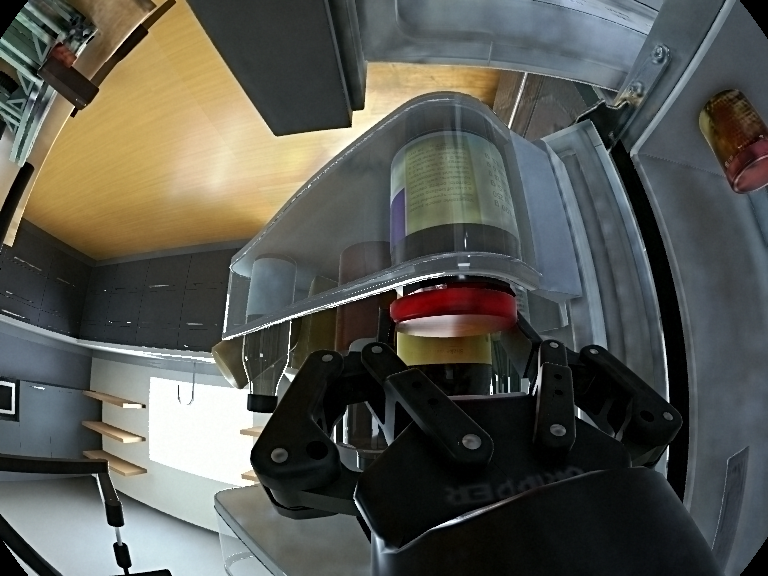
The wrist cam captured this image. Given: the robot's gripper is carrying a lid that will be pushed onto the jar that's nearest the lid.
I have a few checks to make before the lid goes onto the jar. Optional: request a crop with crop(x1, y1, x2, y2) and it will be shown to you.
crop(350, 180, 560, 390)
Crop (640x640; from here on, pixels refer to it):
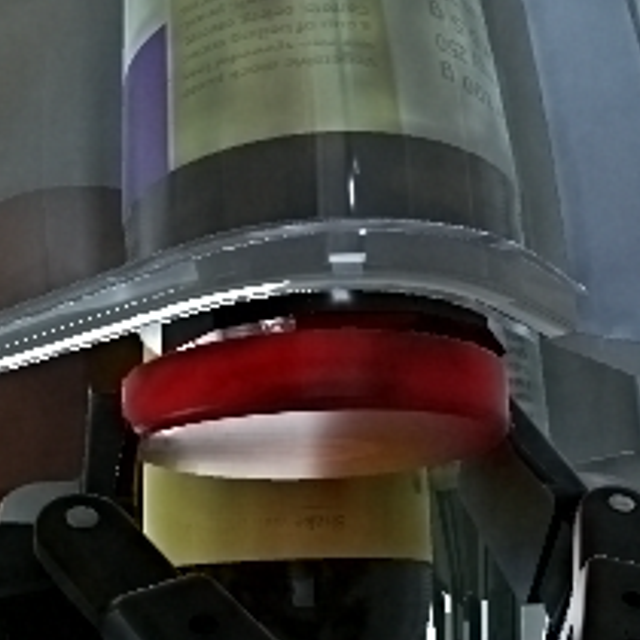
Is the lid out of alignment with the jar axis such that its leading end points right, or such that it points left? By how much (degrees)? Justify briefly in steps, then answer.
Leading end at (314, 385)
10 mm back along its center line: (316, 445)
If it were straight, that would be at (317, 445)
The difference has a component of 1.2 px left
At about 6.07 px/mm, that's 1.2 / 6.07 = 0.2 mm
Its back end leans asin(0.2 / 10) = 1° that way, so its leading end points right
Final answer: right, 1°
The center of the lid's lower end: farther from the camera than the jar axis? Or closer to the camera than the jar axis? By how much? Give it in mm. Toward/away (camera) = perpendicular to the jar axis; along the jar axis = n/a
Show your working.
Leading end at (314, 385), jar at (332, 370)
Gap along the axis ≈ 1.7 mm
Pushed straight on, it lands at (314, 376)
Its miss has a component of 4.9 px farther from the camera
Scale that way ≈ 1.55 px/mm
Offset = 4.9 / 1.55 = 3.2 mm
Final answer: farther, 3.2 mm
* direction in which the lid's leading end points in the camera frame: [0.02, -0.95, 0.30]
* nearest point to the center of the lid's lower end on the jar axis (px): (332, 379)
